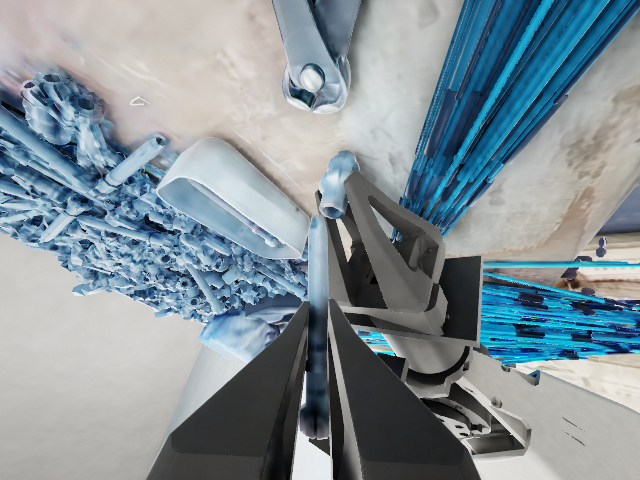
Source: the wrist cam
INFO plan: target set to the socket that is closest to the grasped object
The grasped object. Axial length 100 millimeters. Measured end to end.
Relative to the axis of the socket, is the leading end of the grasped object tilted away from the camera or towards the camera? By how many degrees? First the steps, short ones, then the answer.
If it were straight, the grasped object would be seen about 59° from end-on
It's seen about 68° from end-on
Its tail end leans 68 - 59 = 9° away from the camera, so its leading end points towards the camera
Final answer: 9° towards

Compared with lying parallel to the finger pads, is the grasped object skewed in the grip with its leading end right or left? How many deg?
3° left

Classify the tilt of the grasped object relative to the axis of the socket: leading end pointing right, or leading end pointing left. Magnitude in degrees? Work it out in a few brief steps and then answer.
Leading end at x=317, y=216
50 mm back along its center line: x=318, y=310
If it were straight, that would be at x=292, y=306
The difference has a component of 26.5 px right
At about 2.07 px/mm, that's 26.5 / 2.07 = 12.8 mm
Its tail end leans asin(12.8 / 50) = 15° that way, so its leading end points left
Final answer: 15° left
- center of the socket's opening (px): x=331, y=212
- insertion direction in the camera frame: [0.23, -0.87, 0.43]
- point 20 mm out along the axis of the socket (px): x=323, y=243
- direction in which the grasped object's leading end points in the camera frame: [-0.01, -0.96, 0.27]
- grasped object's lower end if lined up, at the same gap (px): x=329, y=219
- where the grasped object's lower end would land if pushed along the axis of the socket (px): x=319, y=209
